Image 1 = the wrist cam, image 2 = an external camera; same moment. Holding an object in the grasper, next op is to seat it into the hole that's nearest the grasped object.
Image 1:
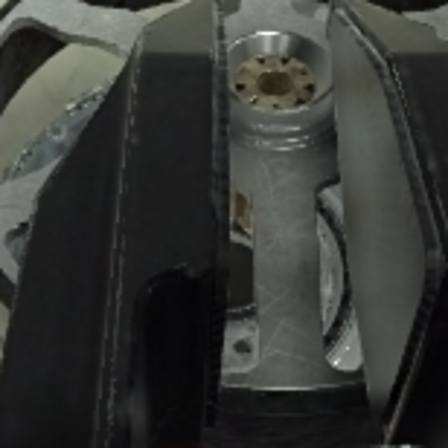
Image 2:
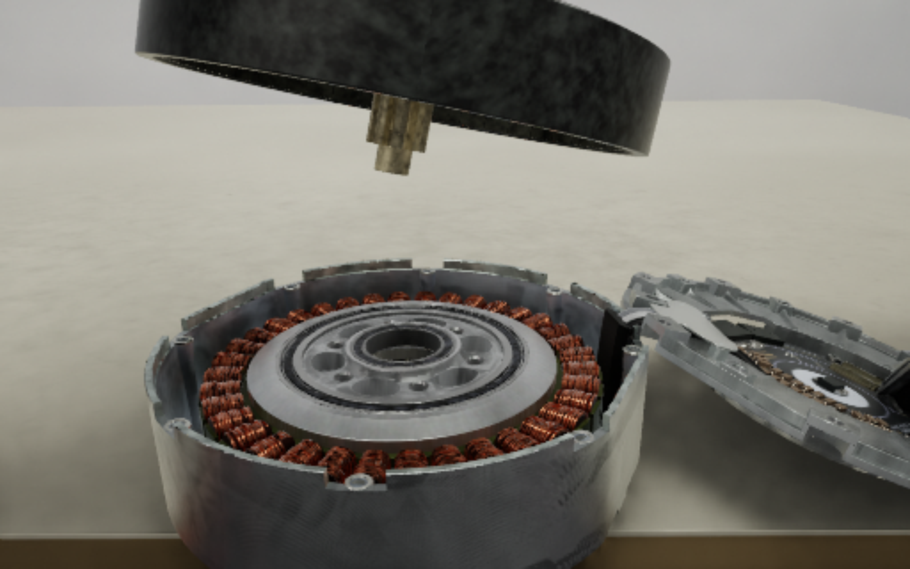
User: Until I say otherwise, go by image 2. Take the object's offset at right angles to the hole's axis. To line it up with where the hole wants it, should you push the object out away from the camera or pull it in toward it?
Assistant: Push out
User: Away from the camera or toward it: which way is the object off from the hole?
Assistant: toward
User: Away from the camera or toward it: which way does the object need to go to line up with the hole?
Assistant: away
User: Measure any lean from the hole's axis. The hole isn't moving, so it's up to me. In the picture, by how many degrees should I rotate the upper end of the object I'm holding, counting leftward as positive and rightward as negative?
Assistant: 12°
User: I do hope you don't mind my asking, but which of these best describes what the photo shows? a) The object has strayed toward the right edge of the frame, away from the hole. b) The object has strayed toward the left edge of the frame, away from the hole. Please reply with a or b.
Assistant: b
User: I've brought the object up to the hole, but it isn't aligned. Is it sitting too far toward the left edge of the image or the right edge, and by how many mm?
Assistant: The left edge, 1.0 mm
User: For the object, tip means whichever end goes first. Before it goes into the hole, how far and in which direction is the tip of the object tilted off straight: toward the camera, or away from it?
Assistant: 8° toward the camera
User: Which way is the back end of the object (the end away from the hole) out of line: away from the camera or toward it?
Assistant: Away from the camera
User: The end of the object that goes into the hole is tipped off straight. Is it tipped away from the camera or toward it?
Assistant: toward
